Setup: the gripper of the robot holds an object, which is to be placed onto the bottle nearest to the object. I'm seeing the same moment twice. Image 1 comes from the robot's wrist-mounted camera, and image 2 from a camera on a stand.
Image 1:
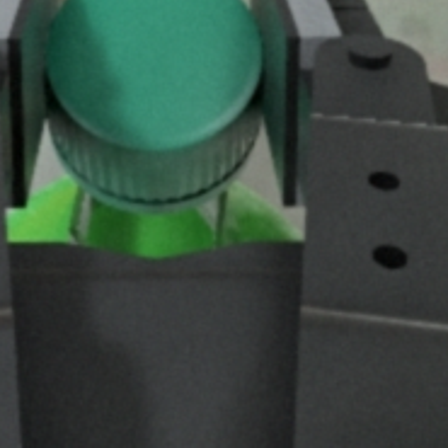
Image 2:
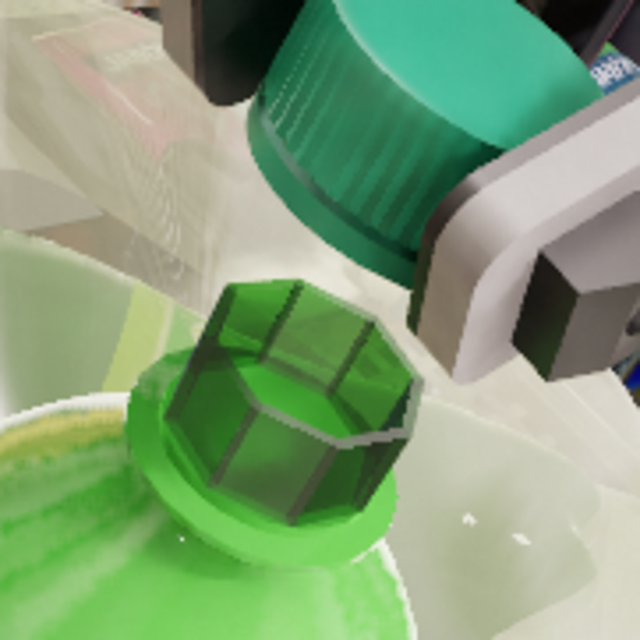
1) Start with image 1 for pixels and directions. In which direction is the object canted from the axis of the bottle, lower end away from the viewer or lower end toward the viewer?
away
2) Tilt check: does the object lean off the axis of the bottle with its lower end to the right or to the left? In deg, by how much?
1° right
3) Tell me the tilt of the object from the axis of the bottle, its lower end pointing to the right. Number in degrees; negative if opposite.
1
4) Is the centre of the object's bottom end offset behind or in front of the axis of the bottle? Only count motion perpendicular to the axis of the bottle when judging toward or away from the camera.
behind
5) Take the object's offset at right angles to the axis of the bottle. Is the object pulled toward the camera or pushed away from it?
pushed
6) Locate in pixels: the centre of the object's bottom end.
(154, 108)
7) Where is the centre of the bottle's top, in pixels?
(149, 210)
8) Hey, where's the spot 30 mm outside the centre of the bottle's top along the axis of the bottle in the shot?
(152, 102)
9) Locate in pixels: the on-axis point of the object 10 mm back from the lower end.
(154, 70)
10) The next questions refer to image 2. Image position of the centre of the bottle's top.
(318, 358)
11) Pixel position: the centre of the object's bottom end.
(395, 188)
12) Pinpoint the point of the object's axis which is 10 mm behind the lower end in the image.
(447, 105)
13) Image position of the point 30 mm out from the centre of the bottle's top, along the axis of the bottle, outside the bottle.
(446, 137)
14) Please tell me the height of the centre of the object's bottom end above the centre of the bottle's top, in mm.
23.9
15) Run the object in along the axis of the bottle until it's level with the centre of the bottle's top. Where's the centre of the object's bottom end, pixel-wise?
(296, 361)
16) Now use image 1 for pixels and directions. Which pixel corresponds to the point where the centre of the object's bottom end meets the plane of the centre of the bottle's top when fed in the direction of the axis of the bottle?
(152, 192)
